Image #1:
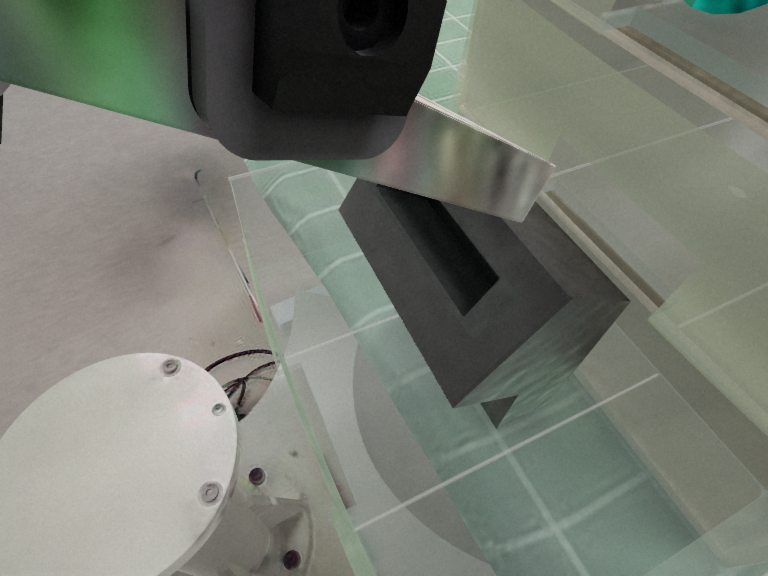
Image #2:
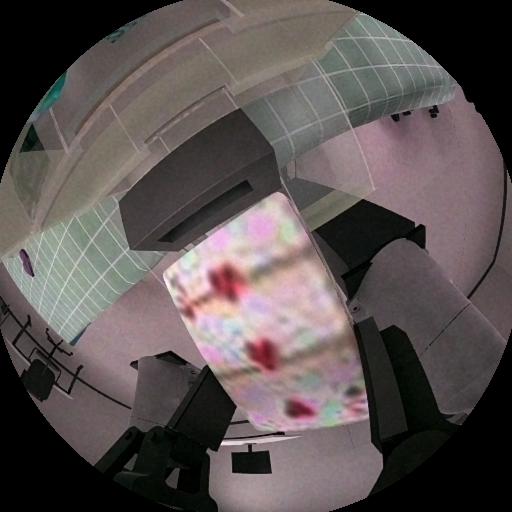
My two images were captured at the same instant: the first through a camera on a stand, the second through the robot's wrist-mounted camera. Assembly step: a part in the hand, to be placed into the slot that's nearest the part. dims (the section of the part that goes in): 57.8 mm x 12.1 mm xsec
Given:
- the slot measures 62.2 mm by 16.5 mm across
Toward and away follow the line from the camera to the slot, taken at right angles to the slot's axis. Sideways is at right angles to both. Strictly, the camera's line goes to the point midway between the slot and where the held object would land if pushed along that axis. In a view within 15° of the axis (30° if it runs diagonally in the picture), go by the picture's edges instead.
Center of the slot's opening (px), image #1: (428, 225)
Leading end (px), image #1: (452, 143)
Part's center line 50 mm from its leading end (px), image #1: (250, 60)
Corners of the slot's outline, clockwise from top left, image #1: (399, 148), (499, 278), (463, 317), (375, 186)
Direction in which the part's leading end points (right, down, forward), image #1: [0.75, 0.06, 0.66]
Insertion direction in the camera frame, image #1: [0.75, 0.04, 0.66]
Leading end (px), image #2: (215, 238)
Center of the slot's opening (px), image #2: (203, 214)
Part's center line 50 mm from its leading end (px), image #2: (278, 360)
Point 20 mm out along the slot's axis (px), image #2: (217, 245)
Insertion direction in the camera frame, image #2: [-0.46, -0.88, 0.09]
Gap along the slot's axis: 25 mm
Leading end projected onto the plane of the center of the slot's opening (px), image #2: (190, 184)
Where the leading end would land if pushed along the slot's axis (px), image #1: (513, 167)
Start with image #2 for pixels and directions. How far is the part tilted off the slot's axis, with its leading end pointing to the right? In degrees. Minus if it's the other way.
1
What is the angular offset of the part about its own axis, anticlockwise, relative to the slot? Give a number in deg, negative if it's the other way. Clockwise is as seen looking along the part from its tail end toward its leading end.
13
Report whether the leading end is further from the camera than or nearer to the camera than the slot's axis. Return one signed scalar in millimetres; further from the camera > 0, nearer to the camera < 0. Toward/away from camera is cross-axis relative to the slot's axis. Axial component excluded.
-33
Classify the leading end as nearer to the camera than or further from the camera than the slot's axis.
Nearer
